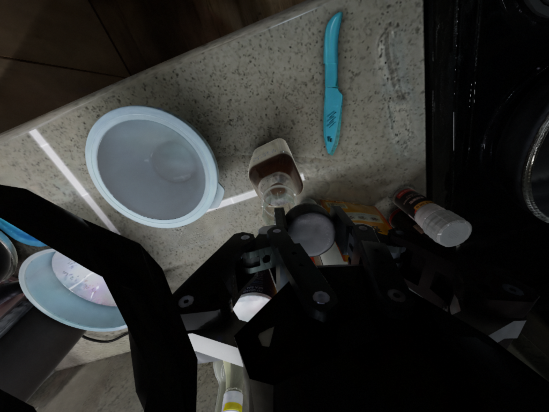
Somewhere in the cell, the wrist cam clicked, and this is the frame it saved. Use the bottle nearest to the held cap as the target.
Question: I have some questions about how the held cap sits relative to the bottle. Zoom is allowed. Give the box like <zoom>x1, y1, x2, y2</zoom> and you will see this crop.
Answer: <zoom>230, 170, 350, 290</zoom>
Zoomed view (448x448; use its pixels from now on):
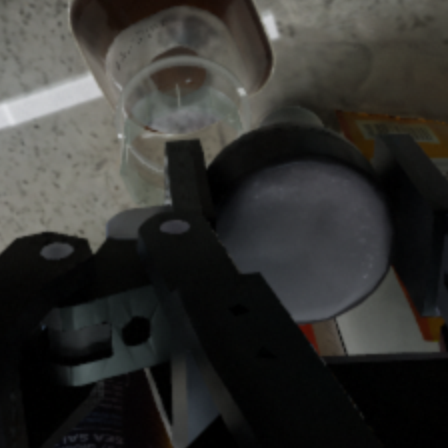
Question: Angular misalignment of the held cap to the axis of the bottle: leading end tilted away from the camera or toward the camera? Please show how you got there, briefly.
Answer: If it were straight, the held cap would be seen about 33° from end-on
It's seen about 28° from end-on
Its tail end leans 33 - 28 = 5° toward the camera, so its leading end points away from the camera
So: Away
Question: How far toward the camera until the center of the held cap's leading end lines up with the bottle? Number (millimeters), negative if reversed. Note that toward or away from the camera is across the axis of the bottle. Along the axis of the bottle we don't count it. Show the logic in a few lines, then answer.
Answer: Leading end at (286, 206), bottle at (187, 166)
Gap along the axis ≈ 31.3 mm
Pushed straight on, it lands at (265, 141)
Its miss has a component of 8.7 px toward the camera
Scale that way ≈ 3.46 px/mm
Offset = 8.7 / 3.46 = 2.5 mm
So: -2.5
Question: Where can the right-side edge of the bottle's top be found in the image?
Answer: (253, 152)
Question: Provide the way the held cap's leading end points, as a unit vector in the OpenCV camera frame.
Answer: [-0.03, -0.35, 0.94]
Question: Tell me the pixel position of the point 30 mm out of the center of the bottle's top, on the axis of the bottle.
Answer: (194, 231)
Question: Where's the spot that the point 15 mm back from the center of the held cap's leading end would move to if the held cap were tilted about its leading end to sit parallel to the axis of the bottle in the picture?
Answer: (299, 246)
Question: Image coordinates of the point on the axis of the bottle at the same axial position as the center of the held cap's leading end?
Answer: (194, 234)
